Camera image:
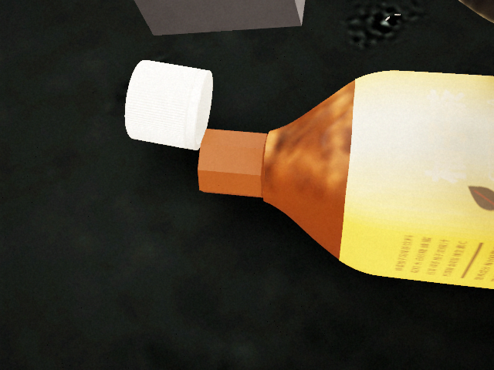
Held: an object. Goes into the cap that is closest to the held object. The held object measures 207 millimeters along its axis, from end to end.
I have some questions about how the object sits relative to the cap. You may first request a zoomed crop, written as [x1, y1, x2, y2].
[100, 0, 400, 300]
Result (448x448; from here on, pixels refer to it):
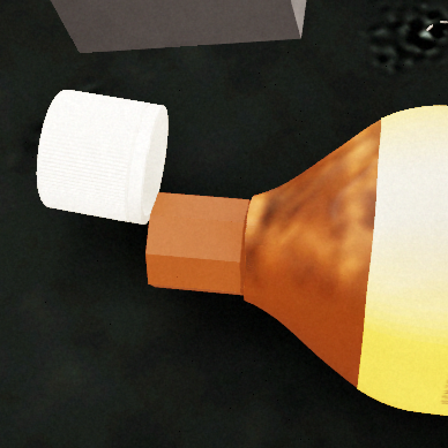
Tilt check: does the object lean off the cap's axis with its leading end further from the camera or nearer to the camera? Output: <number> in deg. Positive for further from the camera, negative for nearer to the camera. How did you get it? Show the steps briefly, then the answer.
If it were straight, the object would be seen about 82° from end-on
It's seen about 78° from end-on
Its back end leans 82 - 78 = 4° nearer to the camera, so its leading end points further from the camera
Answer: 4
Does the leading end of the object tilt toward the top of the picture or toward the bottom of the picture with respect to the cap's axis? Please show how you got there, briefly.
Leading end at [156, 240]
50 mm back along its center line: [367, 258]
If it were straight, that would be at [364, 277]
The difference has a component of 19.9 px toward the top of the picture
At about 4.27 px/mm, that's 19.9 / 4.27 = 4.7 mm
Its back end leans asin(4.7 / 50) = 5° that way, so its leading end points toward the bottom of the picture
Answer: down
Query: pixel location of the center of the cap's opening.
[154, 165]
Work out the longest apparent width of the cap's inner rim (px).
103
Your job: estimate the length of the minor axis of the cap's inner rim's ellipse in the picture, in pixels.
17
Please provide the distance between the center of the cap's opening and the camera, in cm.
24.6 cm
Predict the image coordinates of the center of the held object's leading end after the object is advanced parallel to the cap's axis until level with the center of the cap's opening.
[139, 237]
